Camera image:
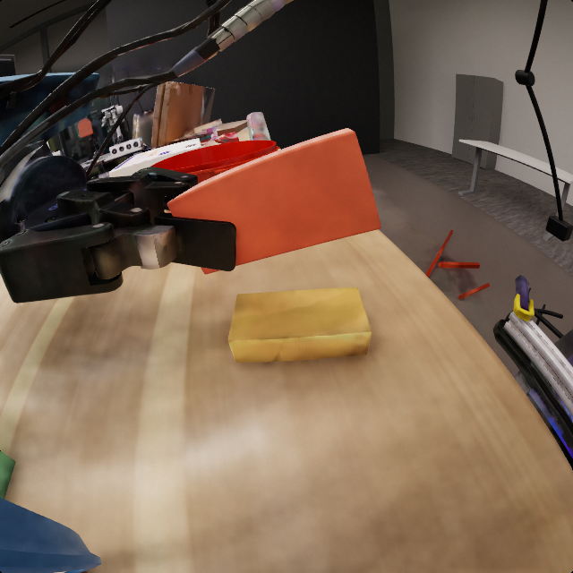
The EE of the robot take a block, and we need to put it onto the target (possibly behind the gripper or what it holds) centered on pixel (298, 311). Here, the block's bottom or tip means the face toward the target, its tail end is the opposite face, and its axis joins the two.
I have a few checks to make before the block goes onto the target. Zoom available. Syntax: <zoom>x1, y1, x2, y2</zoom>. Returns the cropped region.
<zoom>180, 120, 480, 420</zoom>
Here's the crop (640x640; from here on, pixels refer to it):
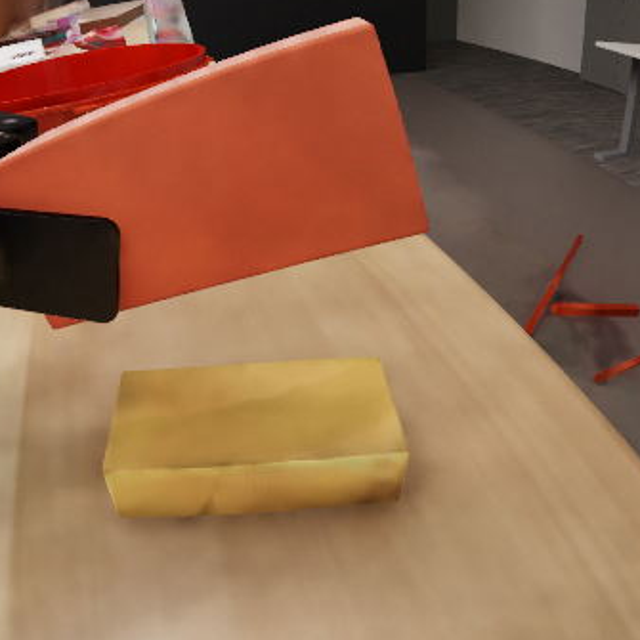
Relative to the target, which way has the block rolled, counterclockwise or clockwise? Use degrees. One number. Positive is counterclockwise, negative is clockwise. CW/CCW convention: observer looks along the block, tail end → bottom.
-8
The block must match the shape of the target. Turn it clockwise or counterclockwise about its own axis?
Counterclockwise
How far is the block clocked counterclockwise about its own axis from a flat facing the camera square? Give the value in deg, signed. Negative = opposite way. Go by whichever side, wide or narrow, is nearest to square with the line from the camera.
-17
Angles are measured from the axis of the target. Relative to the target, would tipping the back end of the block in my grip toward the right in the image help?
Yes
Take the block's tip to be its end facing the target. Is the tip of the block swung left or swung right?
It's swung right.
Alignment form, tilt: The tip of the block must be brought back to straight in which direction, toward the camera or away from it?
The tip must be brought back 7° away from the camera.
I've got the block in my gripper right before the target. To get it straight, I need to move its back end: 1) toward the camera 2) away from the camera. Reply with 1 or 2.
1
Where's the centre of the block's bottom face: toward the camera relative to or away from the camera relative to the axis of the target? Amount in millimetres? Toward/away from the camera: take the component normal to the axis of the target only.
0 mm
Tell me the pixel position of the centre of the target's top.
(252, 408)
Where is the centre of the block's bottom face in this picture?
(236, 247)
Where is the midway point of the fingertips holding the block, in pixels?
(144, 234)
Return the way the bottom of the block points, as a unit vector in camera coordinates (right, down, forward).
[0.35, 0.80, 0.48]
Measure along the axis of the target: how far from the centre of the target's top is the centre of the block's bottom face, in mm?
45 mm
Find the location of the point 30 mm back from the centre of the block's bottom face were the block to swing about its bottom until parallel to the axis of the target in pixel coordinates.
(223, 107)
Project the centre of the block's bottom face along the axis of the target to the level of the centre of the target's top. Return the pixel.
(250, 408)
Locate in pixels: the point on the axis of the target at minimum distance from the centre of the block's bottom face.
(238, 247)
